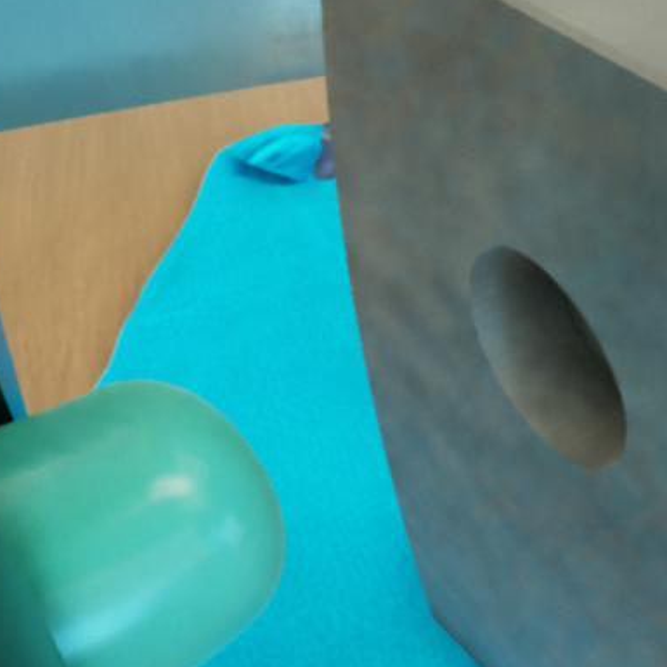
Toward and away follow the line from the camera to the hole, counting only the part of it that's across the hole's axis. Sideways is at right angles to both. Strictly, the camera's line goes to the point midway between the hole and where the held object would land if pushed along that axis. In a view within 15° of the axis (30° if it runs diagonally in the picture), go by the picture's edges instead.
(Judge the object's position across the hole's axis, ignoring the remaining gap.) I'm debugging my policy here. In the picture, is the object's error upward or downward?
Upward

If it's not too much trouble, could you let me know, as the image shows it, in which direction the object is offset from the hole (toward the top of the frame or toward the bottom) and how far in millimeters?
Toward the top of the frame, 1.5 mm

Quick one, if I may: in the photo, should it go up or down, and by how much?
Down, 1.5 mm

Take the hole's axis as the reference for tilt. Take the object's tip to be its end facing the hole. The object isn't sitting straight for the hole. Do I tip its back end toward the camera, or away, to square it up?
Toward

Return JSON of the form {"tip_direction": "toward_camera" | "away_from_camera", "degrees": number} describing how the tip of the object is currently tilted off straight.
{"tip_direction": "toward_camera", "degrees": 4}

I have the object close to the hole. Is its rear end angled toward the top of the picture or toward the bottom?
Top

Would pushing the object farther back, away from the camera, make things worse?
Yes

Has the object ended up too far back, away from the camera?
Yes
